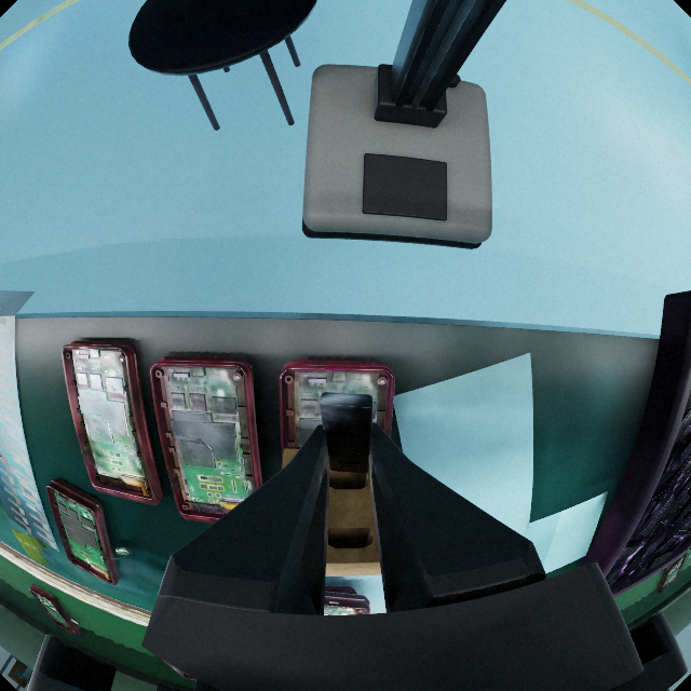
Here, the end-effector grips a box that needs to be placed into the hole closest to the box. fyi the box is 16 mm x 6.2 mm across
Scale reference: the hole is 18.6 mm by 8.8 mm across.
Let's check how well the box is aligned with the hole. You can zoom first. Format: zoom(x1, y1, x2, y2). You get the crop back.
zoom(270, 330, 440, 500)
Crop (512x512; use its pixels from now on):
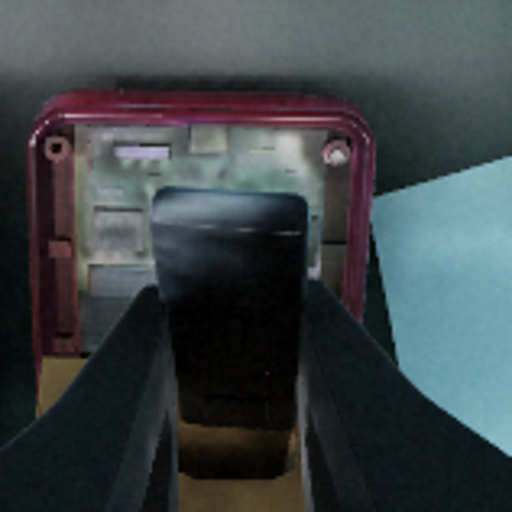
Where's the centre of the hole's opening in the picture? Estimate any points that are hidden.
[233, 453]
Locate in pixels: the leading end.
[239, 415]
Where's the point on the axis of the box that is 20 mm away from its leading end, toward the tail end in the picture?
[235, 340]
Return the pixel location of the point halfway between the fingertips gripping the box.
[233, 322]
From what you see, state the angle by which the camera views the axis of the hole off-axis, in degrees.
25
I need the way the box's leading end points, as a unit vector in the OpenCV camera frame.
[0.03, 0.74, 0.68]
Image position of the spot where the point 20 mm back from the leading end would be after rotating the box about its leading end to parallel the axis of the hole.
[247, 338]
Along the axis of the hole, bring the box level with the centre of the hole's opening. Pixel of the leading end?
[234, 455]
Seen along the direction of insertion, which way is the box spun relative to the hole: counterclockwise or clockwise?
It's spun clockwise.
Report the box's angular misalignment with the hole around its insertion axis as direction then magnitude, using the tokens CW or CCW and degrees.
CW 7
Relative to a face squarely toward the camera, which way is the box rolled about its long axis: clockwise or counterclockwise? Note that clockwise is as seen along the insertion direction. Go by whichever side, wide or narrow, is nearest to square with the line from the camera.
clockwise
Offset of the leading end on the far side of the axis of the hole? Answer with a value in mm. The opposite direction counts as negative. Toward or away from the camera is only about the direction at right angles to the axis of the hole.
0
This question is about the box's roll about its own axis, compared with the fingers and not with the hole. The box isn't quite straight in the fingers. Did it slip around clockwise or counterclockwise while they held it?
It slipped around clockwise, 7 degrees.
